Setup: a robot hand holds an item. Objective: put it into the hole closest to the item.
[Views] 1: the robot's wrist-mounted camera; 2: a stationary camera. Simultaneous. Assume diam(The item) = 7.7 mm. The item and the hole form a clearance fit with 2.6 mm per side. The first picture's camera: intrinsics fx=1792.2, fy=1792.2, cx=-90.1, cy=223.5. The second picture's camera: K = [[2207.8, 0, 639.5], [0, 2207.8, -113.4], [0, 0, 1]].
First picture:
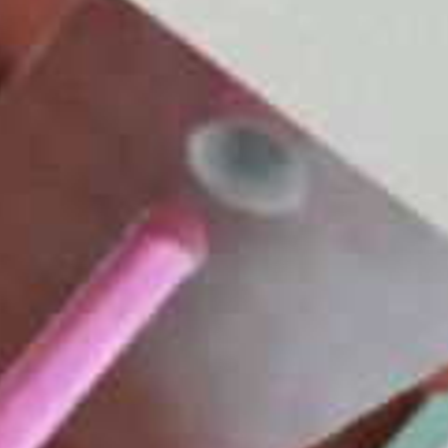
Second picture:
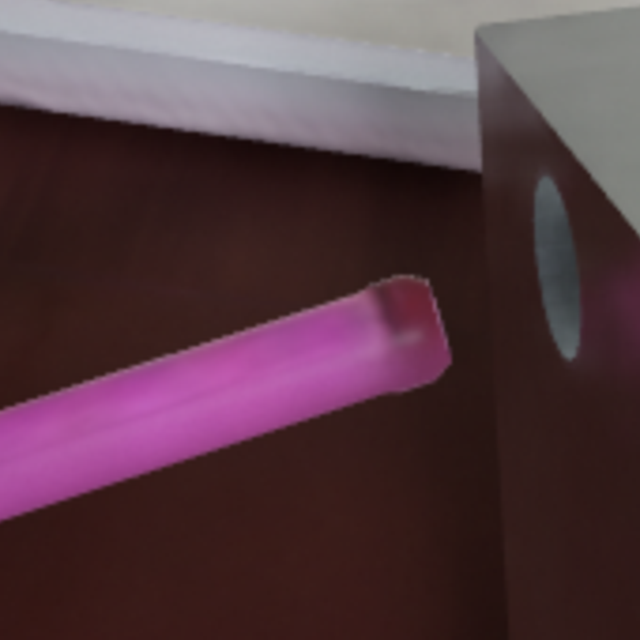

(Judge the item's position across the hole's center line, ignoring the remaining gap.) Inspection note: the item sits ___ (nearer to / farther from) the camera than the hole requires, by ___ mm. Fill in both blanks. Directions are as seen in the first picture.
Farther from, 3.2 mm
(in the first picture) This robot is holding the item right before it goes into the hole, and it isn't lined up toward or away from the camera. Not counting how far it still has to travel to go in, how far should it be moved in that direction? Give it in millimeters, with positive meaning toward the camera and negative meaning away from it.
+3.2 mm
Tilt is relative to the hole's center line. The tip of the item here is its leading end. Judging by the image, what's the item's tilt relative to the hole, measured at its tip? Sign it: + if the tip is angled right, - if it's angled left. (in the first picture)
8°
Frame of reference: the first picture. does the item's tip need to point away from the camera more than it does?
yes
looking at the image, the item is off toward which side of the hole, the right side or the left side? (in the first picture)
the left side
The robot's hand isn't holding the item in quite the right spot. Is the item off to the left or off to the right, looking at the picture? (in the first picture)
It's off to the left.
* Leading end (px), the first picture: (182, 223)
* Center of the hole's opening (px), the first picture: (245, 168)
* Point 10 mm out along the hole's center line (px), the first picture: (206, 233)
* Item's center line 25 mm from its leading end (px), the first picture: (35, 395)
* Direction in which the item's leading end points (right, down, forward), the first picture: [0.65, -0.70, 0.31]
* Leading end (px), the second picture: (439, 320)
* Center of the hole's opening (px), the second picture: (556, 267)
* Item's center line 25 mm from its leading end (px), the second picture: (95, 433)
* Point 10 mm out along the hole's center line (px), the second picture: (417, 288)
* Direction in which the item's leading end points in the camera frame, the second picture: [0.95, -0.29, 0.11]
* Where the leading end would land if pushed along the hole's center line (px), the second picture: (551, 303)
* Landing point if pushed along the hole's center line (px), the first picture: (215, 171)
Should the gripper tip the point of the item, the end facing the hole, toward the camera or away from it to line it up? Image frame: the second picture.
Away from it
